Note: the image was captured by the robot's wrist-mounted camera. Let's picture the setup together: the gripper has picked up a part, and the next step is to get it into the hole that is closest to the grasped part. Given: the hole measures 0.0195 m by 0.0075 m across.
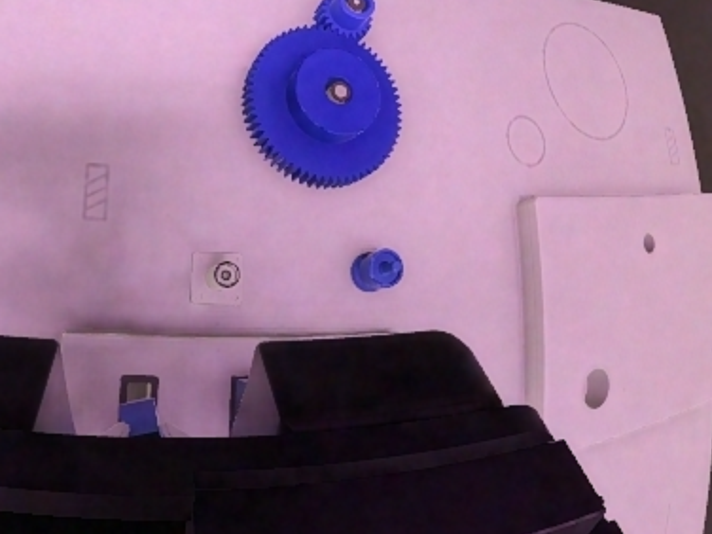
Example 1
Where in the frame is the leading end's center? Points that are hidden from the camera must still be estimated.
[144, 429]

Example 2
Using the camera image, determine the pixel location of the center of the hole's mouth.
[138, 412]

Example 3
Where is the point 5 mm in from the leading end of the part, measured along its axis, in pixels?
[144, 433]

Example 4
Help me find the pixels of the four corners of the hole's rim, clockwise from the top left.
[127, 382], [151, 383], [148, 441], [124, 441]

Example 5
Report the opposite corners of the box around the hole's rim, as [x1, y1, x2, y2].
[124, 382, 151, 441]

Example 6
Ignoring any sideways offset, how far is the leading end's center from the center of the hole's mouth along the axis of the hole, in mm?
Unclear from nearly end-on: about 0 to 21 mm. A side view would settle it.

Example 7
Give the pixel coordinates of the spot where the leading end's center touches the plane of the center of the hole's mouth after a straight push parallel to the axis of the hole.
[138, 420]

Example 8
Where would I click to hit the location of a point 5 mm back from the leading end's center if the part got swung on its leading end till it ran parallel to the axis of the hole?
[145, 432]

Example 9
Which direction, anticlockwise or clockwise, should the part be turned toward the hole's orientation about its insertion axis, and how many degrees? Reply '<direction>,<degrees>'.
clockwise,14

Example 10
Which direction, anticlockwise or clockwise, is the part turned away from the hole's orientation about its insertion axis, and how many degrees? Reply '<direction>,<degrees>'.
anticlockwise,14

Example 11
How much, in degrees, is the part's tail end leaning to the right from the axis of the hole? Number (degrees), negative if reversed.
-5

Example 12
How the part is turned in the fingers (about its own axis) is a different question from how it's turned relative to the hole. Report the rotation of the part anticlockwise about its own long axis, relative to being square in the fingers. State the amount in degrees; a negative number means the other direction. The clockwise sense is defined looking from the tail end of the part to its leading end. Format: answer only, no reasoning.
+13

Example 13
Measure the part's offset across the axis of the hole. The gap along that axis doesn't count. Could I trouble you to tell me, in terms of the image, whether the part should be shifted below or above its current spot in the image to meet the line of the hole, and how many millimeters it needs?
Above, 2.6 mm

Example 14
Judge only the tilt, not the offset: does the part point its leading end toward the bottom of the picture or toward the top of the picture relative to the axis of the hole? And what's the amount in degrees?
Up, 3°
